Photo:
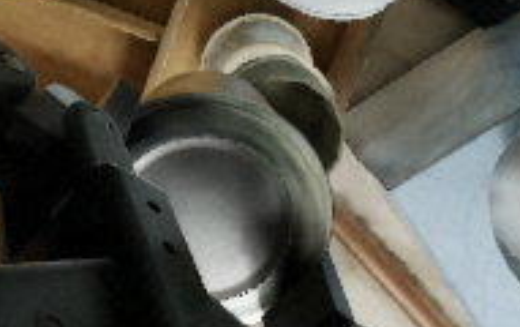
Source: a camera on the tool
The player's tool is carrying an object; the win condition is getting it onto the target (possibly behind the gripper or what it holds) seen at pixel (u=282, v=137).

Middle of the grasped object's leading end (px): [203, 141]
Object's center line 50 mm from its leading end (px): [200, 206]
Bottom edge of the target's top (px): [280, 198]
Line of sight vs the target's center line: 15.4 degrees
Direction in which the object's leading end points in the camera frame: [0.03, -0.30, 0.95]
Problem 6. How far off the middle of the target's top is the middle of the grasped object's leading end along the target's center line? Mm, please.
Unclear at this size: probably 0 to 15 mm. A closer look would settle it.
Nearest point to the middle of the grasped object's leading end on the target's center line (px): [284, 142]
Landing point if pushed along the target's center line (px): [203, 135]
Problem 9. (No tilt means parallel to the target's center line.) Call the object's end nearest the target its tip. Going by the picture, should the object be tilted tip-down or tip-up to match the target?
tip-down
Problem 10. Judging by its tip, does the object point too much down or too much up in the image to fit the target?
up
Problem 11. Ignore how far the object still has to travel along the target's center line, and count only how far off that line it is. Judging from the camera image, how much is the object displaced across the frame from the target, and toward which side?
26.4 mm toward the left
